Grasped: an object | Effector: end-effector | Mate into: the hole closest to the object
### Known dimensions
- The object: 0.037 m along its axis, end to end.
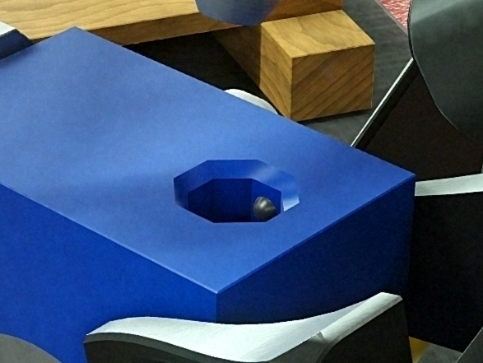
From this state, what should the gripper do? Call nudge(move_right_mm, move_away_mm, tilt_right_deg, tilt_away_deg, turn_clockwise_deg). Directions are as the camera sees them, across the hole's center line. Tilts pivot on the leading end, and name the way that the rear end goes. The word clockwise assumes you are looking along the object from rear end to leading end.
nudge(1.6, -2.1, -10, -14, 0)
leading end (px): (230, 17)
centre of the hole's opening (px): (236, 190)
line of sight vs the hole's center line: 60°
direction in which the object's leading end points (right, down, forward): [-0.19, 0.92, 0.34]

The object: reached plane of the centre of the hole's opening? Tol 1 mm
no
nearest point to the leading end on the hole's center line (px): (239, 22)
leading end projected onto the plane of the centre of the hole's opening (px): (227, 184)
